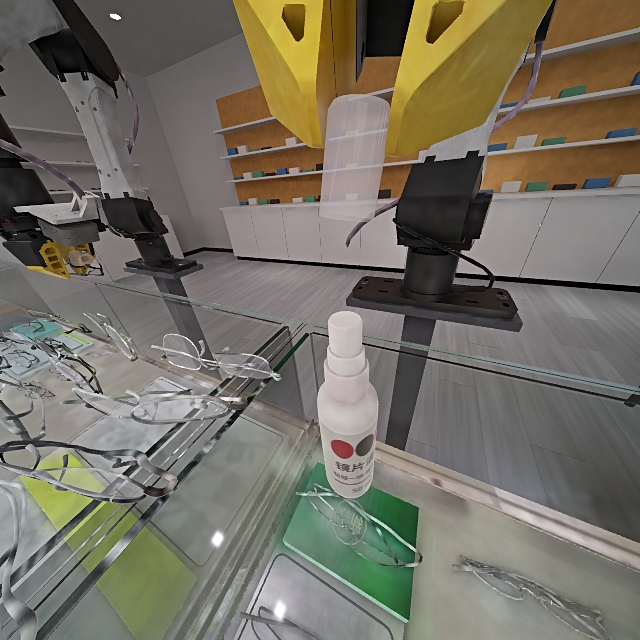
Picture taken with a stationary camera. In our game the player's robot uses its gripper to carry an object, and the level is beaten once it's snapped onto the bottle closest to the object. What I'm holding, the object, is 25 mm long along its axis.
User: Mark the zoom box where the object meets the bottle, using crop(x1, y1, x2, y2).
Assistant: crop(190, 90, 530, 430)
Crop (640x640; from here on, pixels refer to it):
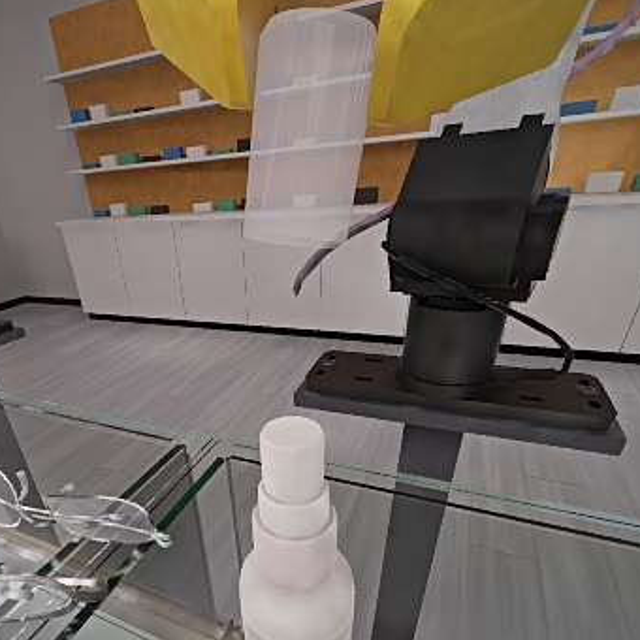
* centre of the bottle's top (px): [292, 430]
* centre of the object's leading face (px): [293, 240]
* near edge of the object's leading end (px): [294, 246]
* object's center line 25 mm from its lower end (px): [321, 29]
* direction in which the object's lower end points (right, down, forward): [-0.08, 0.86, 0.51]
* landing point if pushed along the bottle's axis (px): [295, 421]
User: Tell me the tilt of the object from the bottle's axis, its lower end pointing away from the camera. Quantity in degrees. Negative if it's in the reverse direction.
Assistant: -2
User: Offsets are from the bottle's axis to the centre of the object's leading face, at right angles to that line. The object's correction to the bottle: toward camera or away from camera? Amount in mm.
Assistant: Toward camera, 3.6 mm.
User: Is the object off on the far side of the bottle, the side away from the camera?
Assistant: Yes
